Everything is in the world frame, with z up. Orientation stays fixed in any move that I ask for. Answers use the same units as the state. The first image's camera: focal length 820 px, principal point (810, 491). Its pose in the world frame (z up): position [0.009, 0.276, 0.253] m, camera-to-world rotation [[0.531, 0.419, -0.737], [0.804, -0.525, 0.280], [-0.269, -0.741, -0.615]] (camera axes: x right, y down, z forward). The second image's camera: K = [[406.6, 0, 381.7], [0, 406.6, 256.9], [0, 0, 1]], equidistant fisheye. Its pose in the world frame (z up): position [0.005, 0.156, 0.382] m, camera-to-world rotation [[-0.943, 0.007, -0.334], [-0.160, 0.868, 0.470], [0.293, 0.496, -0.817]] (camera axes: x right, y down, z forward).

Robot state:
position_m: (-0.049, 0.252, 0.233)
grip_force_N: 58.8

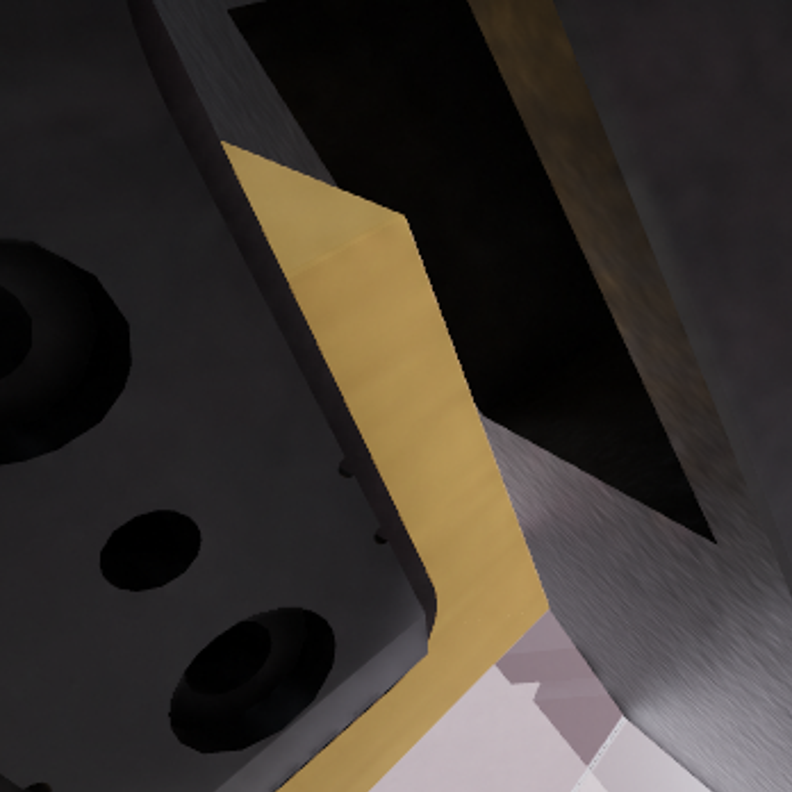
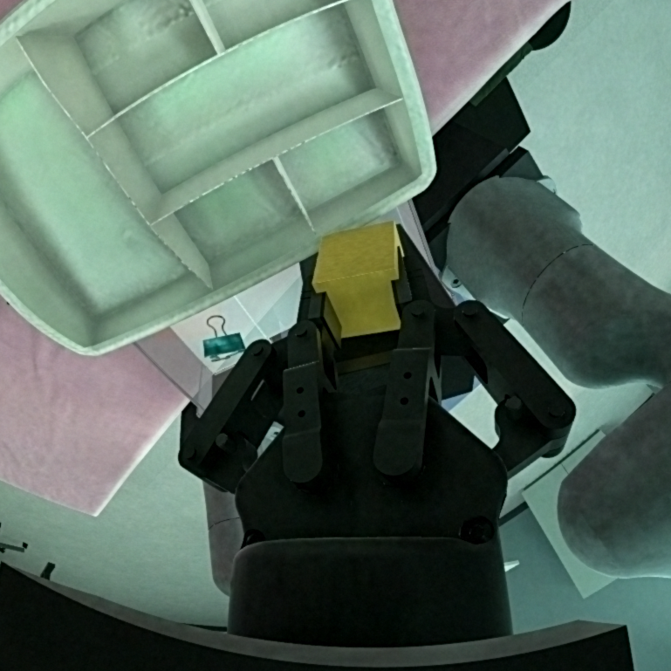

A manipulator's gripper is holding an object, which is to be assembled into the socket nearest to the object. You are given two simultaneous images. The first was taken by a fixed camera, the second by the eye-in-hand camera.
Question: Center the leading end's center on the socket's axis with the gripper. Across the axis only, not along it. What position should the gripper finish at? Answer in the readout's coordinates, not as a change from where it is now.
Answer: (-0.042, 0.254, 0.235)
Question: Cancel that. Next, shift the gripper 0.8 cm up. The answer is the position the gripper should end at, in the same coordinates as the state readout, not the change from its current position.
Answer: (-0.049, 0.252, 0.241)
